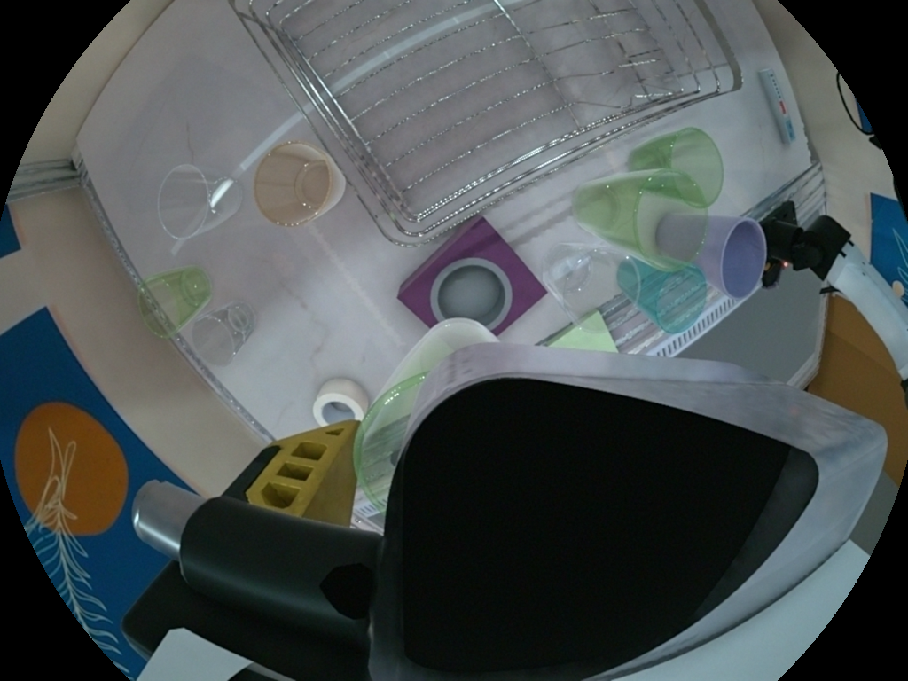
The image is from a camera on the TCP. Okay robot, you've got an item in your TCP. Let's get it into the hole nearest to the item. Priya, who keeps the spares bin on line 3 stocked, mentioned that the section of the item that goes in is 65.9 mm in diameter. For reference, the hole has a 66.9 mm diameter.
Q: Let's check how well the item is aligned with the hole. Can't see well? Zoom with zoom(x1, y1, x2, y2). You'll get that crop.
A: zoom(360, 210, 570, 420)
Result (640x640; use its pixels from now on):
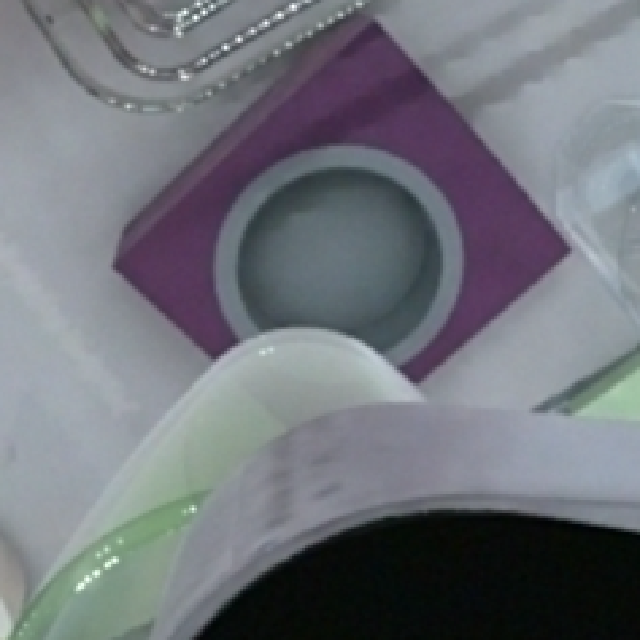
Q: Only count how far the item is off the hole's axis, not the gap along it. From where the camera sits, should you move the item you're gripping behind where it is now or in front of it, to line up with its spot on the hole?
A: In front
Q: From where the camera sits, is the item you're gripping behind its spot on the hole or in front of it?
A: Behind
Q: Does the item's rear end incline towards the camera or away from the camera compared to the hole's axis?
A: towards
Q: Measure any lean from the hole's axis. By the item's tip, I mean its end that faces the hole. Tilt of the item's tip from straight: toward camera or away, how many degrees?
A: Away, 11°
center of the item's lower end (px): (301, 444)
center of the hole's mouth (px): (340, 268)
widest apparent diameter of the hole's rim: 208 px
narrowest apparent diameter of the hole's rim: 195 px
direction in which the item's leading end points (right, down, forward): [0.00, -0.26, 0.96]
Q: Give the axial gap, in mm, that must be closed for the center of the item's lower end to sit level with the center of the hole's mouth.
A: Can't tell exactly from this far: probably 76 to 109 mm. A closer look would help.
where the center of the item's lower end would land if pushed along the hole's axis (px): (279, 325)
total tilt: 11°
